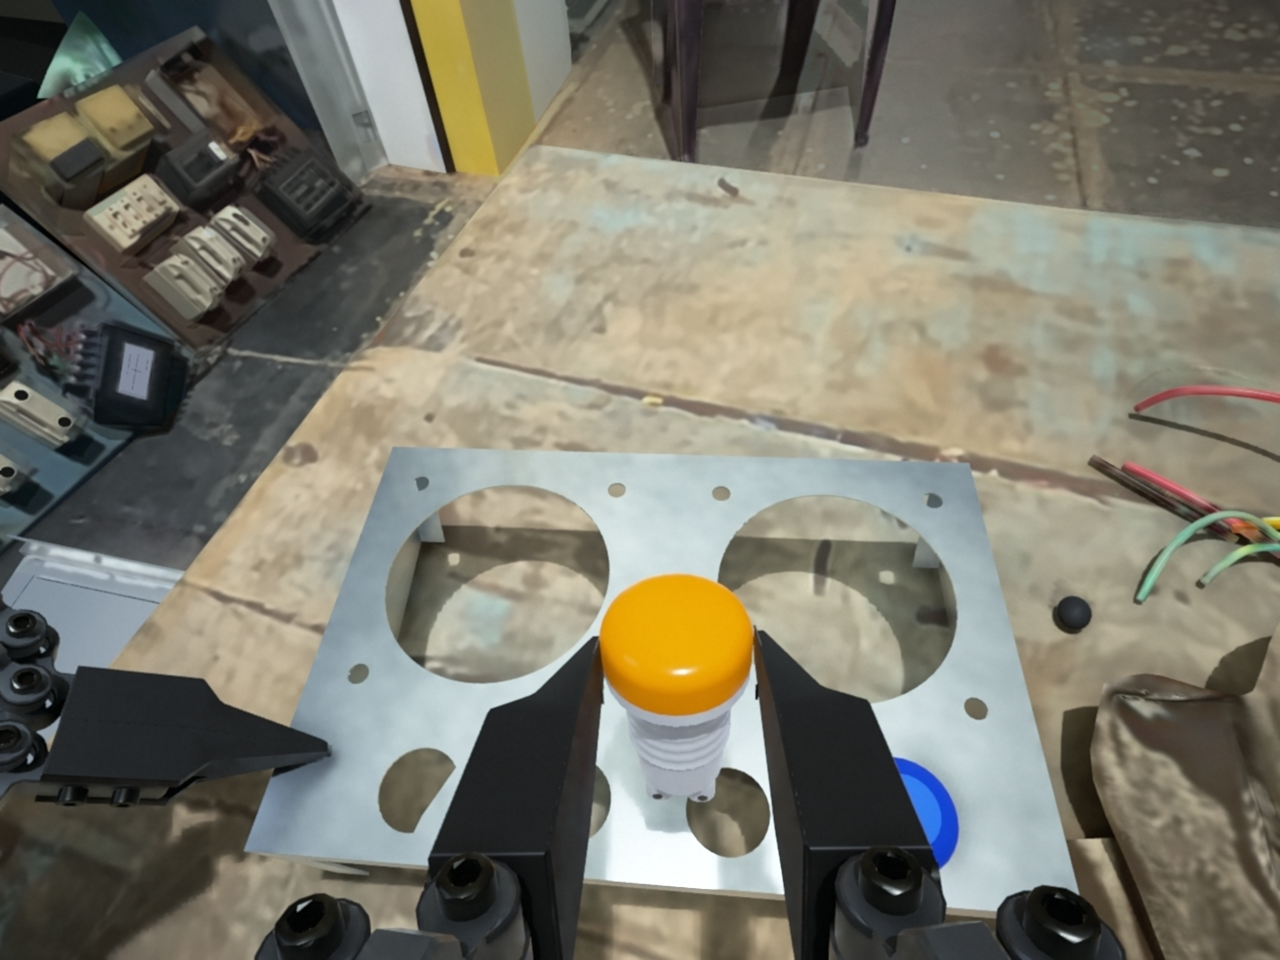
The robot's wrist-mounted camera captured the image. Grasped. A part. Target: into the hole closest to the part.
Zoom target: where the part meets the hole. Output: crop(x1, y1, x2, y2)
crop(490, 600, 820, 930)
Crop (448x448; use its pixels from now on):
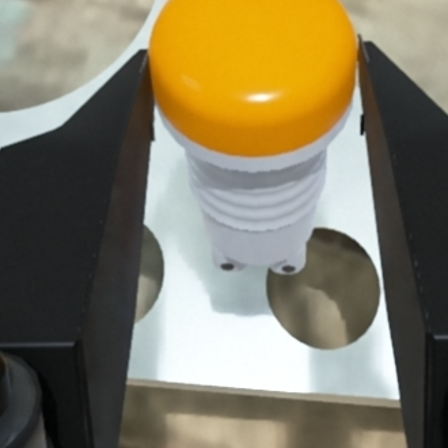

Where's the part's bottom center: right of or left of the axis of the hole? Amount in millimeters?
left, 12.0 mm

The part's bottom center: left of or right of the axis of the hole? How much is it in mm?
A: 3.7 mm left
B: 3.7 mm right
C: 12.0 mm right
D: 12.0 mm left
D

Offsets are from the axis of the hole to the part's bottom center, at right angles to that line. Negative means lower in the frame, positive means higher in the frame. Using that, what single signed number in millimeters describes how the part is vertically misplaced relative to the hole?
-1.5 mm

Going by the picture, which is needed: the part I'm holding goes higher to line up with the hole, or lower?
higher

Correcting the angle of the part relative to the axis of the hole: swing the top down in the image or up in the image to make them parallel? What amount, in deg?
down, 17.0°

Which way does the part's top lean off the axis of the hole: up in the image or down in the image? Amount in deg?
up, 17.0°

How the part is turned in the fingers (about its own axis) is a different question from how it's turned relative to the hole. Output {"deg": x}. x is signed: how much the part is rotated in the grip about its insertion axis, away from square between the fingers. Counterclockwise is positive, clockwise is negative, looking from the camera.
{"deg": -2.7}

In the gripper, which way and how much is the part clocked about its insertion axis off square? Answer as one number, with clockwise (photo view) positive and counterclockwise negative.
2.7°

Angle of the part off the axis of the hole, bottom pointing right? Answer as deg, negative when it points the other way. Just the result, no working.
0.4
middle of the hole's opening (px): [323, 286]
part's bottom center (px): [259, 243]
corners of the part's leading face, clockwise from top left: [217, 209], [302, 212], [303, 279], [213, 275]
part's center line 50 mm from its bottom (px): [251, 22]
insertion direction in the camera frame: [0.05, 0.60, 0.80]
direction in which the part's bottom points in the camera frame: [0.05, 0.81, 0.58]

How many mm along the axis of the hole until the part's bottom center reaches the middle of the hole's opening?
Unclear when looking along the axis: roughly 19 to 40 mm. A side view would help.
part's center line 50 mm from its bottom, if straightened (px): [257, 127]
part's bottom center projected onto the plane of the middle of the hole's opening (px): [259, 295]
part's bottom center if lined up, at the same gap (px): [334, 232]
